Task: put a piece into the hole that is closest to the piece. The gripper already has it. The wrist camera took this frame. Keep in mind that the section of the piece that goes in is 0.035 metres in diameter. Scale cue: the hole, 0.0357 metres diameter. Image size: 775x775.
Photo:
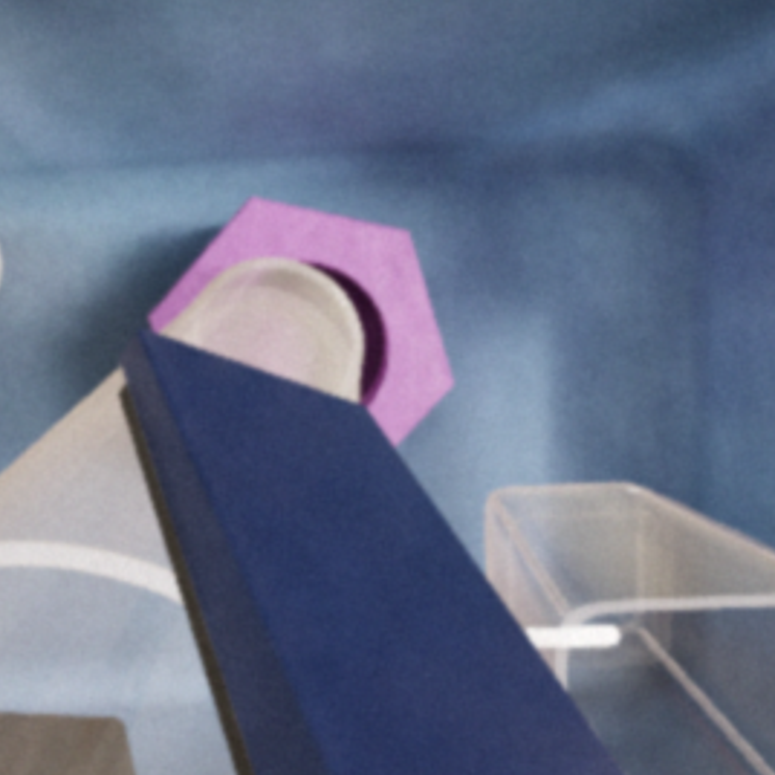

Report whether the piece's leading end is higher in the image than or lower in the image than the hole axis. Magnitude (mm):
higher, 2.1 mm
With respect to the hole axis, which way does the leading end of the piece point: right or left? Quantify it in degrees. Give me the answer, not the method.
right, 5°
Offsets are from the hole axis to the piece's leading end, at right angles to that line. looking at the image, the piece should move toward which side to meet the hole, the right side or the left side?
the right side
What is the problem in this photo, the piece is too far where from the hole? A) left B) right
A
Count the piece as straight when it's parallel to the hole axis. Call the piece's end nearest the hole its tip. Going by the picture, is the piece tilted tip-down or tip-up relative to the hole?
tip-up
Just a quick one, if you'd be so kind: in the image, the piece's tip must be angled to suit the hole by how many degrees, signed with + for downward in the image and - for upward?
+16°
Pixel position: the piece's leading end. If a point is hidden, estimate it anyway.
(276, 342)
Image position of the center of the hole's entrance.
(300, 350)
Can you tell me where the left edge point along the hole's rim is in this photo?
(213, 350)
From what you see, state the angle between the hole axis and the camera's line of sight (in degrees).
5°
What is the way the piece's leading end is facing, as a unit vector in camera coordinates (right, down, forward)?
[0.11, -0.43, 0.89]
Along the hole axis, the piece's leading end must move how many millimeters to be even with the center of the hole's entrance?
Hard to tell from nearly end-on: about 0 to 18 mm. A look from the side would help.
